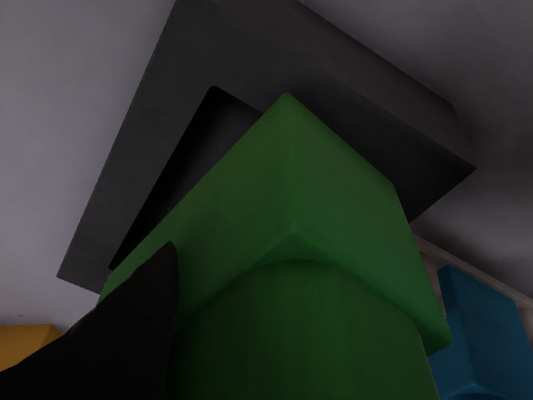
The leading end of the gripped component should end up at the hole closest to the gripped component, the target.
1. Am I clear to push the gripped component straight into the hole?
No. Tilt the gripped component's back end 4 degrees left and 8 degrees to the far side, pivoting on its leading end. Turn it 11 degrees counterclockwise, as seen from its back end. Move the gripped component 5.7 mm left and 5.9 mm to the far side. Then guide it straight in.

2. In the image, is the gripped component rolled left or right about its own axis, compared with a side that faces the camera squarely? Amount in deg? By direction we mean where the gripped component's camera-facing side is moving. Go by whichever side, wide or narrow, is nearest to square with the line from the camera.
right, 35 degrees
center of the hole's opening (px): (214, 226)
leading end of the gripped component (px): (238, 234)
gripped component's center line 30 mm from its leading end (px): (226, 354)
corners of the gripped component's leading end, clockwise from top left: (286, 89), (395, 184), (206, 332), (106, 277)
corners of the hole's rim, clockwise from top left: (211, 83), (360, 169), (216, 314), (107, 268)
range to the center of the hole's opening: 10.5 cm
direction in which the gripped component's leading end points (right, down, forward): [0.01, -0.58, 0.81]
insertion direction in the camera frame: [0.11, -0.67, 0.74]
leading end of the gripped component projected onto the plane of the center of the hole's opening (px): (243, 214)
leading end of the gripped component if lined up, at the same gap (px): (209, 246)
